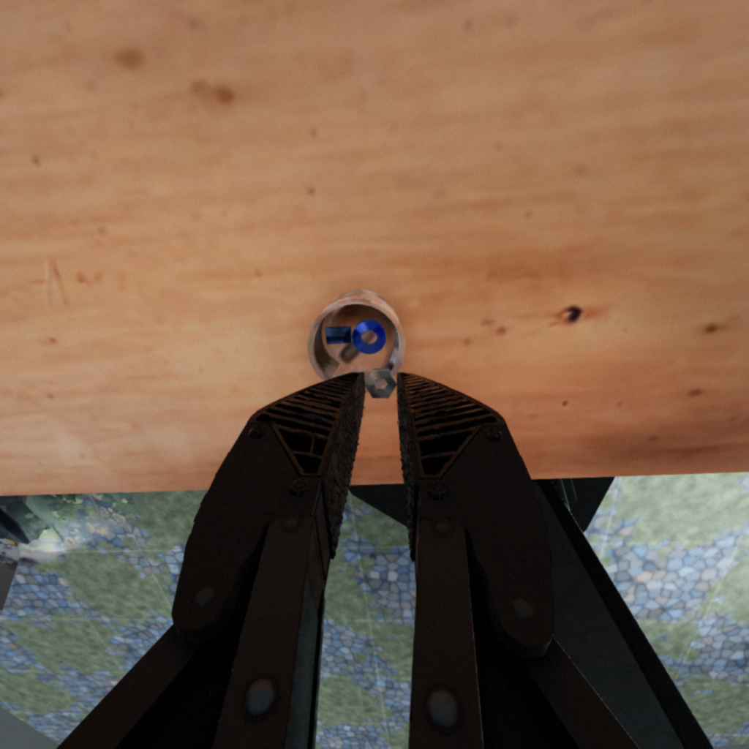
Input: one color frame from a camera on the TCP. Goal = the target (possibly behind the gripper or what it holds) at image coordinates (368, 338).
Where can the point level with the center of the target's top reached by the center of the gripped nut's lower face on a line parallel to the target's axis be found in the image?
(383, 360)

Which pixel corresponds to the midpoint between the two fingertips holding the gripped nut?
(380, 382)

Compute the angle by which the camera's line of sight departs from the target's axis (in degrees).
18 deg

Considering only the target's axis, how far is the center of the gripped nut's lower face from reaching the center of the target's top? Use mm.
25 mm

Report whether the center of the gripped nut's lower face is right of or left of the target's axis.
right

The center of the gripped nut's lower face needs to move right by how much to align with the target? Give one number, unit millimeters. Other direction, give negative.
-8

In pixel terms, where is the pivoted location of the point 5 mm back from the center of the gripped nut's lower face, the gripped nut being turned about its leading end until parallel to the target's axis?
(380, 387)

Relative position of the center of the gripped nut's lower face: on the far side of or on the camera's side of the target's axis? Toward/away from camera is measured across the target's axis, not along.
far side

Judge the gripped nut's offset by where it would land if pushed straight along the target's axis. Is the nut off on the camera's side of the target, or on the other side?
the other side

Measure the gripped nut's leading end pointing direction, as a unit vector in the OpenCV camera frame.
[0.05, -0.20, 0.98]

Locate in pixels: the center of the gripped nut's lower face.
(381, 381)
